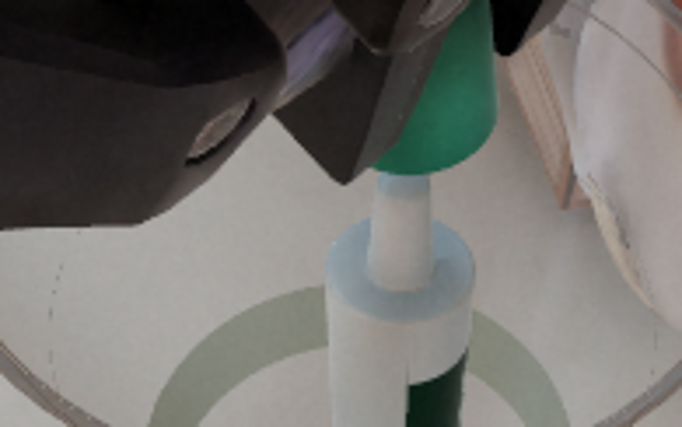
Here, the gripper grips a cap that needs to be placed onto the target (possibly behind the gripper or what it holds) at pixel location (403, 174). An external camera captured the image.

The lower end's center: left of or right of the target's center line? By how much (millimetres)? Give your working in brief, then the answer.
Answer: Lower end at (418, 116), target at (403, 174)
Gap along the axis ≈ 9.3 mm
Pushed straight on, it lands at (416, 179)
Its miss has a component of 12.9 px right
Scale that way ≈ 9.17 px/mm
Offset = 12.9 / 9.17 = 1.4 mm
=> Right, 1.4 mm
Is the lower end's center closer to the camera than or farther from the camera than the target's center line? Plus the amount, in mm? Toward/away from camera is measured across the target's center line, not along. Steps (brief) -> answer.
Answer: Lower end at (418, 116), target at (403, 174)
Gap along the axis ≈ 9.3 mm
Pushed straight on, it lands at (416, 179)
Its miss has a component of 4.6 px closer to the camera
Scale that way ≈ 6.68 px/mm
Offset = 4.6 / 6.68 = 0.7 mm
=> Closer, 0.7 mm
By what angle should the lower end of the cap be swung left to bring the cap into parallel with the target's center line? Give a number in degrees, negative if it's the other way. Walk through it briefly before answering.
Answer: Lower end at (418, 116)
10 mm back along its center line: (401, 39)
If it were straight, that would be at (422, 41)
The difference has a component of 20.5 px left
At about 10.33 px/mm, that's 20.5 / 10.33 = 2.0 mm
Its back end leans asin(2.0 / 10) = 12° that way, so its lower end points right
=> 12
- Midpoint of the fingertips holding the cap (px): (379, 28)
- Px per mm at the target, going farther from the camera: 6.7
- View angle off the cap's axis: 49°
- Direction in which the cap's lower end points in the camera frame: [0.09, 0.58, 0.81]
